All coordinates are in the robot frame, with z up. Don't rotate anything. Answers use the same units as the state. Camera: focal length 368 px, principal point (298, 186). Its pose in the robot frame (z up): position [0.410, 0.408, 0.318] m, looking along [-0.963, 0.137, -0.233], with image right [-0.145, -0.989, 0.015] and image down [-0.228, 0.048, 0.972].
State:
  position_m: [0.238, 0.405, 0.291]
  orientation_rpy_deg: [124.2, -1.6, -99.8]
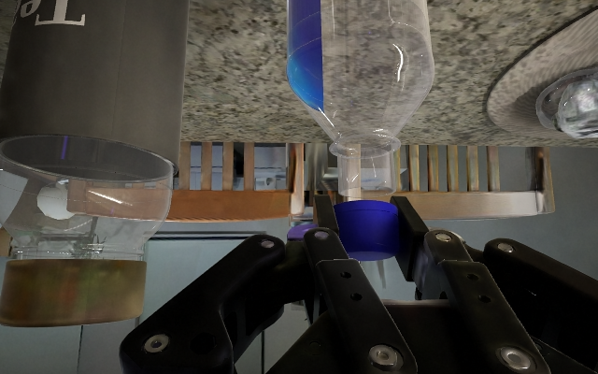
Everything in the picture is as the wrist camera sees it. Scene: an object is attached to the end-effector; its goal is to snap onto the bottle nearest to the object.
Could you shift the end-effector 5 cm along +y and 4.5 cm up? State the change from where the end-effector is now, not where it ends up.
[0.000, 0.050, 0.045]
